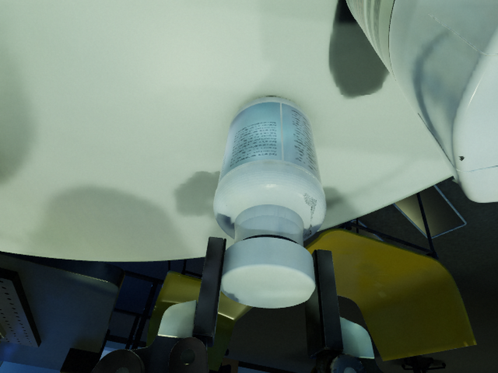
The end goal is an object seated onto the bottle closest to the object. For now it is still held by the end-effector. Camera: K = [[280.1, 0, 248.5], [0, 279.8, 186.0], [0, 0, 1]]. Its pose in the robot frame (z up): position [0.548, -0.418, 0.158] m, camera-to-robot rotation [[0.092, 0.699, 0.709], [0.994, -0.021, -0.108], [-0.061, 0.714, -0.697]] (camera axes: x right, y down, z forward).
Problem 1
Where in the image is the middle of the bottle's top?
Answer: x=268, y=254
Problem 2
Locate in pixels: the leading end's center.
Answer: x=267, y=262
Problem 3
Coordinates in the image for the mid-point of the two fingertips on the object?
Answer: x=267, y=251
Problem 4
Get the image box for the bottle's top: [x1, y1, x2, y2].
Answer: [233, 234, 303, 271]
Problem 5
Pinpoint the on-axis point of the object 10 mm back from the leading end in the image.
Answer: x=266, y=284
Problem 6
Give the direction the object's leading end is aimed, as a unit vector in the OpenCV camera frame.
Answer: [0.06, -0.71, 0.70]
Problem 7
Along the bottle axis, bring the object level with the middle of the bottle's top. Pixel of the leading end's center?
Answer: x=267, y=257
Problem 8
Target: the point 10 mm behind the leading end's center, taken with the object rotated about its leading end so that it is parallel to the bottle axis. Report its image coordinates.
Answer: x=266, y=284
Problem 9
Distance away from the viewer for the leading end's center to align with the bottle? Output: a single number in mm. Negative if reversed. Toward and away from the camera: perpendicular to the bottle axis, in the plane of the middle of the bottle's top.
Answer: -2.1
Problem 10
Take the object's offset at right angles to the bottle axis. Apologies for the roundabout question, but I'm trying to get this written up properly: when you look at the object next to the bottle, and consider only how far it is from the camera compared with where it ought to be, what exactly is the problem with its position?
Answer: It's too far from the camera
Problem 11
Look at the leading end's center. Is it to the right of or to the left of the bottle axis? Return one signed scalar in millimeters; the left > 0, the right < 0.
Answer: 0.5
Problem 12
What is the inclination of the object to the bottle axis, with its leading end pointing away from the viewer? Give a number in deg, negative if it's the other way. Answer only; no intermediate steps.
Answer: 0
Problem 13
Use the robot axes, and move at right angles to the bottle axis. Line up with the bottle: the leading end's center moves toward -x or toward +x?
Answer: -x
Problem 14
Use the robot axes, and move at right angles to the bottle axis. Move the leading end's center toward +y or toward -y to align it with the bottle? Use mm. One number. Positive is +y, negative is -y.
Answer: 0.6
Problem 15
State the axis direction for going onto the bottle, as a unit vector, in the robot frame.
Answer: [0.00, 0.00, -1.00]
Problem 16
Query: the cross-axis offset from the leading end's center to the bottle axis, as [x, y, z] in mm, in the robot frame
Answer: [-2.1, 0.6, 0.0]
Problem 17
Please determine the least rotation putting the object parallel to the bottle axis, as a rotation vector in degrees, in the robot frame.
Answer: [0, 0, 0]
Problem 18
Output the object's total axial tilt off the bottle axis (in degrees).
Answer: 0
